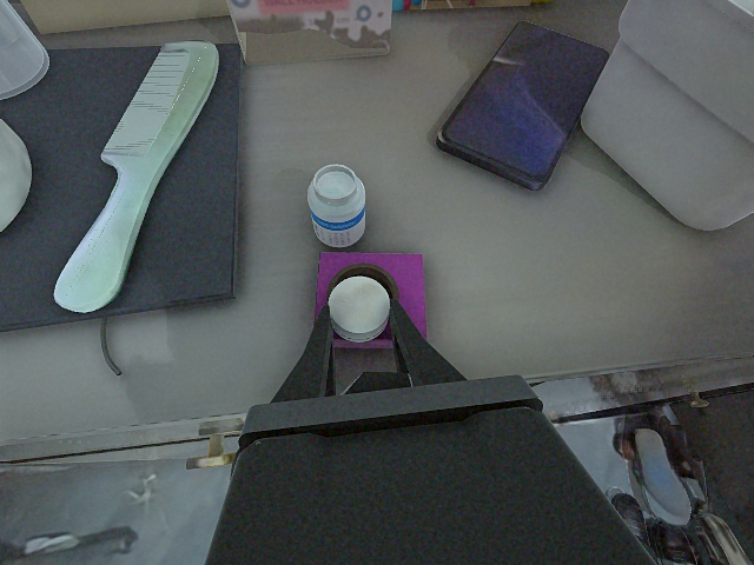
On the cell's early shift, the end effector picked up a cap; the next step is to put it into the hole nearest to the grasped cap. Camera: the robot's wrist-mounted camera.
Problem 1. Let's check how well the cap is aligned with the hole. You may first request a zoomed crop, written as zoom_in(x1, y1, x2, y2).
zoom_in(250, 210, 420, 380)
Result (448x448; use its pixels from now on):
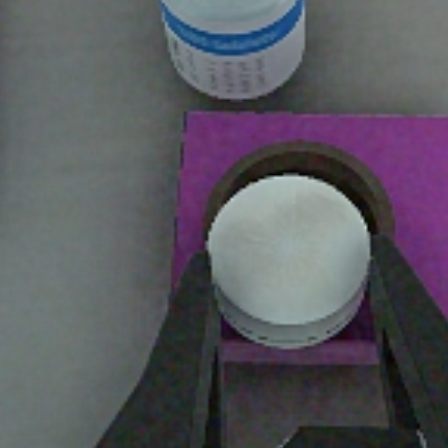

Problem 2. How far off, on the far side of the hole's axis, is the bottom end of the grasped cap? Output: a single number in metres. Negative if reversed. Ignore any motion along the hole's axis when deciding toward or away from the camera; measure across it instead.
-0.0112

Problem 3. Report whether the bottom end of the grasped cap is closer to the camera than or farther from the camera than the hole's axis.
closer
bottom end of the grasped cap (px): (288, 271)
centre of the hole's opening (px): (299, 224)
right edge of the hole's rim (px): (381, 222)
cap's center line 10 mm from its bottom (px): (289, 251)
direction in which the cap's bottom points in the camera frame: [-0.06, 0.42, 0.91]
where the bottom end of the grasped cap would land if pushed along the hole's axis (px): (289, 281)
